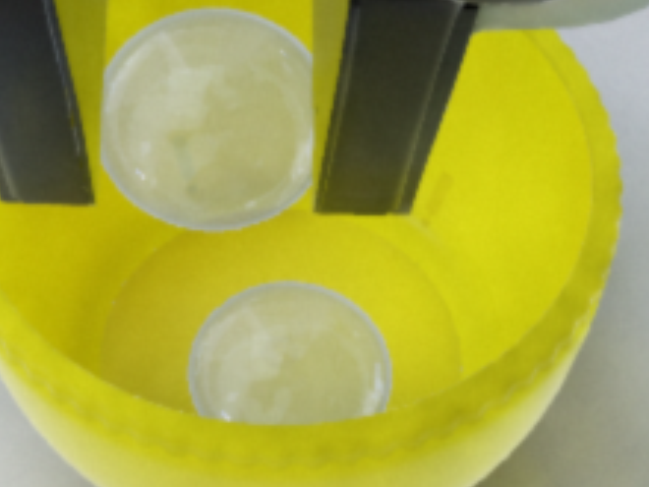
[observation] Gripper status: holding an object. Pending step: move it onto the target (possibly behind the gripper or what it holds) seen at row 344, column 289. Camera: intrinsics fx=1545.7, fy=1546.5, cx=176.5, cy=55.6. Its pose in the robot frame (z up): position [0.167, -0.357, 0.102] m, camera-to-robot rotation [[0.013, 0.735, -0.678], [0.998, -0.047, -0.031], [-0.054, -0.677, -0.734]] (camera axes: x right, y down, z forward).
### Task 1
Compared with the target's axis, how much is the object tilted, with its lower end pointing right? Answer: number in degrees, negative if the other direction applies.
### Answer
-2
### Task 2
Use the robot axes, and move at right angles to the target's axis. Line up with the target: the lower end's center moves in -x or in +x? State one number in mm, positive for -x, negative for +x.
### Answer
2
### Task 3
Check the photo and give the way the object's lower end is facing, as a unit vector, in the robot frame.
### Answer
[-0.06, -0.03, -1.00]
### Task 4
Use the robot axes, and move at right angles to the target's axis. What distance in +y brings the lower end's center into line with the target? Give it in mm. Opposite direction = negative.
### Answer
6
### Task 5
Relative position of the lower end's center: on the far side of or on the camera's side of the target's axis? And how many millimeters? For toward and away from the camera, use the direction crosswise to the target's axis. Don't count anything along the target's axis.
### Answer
2 mm to the camera's side
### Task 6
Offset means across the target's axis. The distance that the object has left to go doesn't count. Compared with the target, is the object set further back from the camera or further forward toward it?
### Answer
Further forward
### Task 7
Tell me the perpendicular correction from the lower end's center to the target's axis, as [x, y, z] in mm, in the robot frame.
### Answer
[-1.8, 5.9, 0.0]
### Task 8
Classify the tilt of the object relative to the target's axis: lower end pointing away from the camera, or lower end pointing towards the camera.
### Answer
Away
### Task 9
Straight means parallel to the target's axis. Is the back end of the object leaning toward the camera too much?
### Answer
Yes
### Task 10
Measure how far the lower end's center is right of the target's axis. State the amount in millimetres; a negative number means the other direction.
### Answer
-6
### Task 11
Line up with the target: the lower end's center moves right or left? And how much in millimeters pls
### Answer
6 mm right
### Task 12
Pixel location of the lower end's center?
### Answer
[214, 135]
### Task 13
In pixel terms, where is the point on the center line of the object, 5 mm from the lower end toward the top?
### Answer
[214, 96]
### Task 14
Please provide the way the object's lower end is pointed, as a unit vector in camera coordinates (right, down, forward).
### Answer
[0.03, 0.64, 0.77]
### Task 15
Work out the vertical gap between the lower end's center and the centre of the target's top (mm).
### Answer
34
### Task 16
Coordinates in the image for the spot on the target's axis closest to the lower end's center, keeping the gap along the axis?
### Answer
[288, 114]
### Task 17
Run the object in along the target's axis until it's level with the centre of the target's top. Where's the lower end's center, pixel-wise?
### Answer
[227, 362]
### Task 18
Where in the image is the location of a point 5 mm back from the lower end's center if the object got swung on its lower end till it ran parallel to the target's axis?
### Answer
[212, 93]
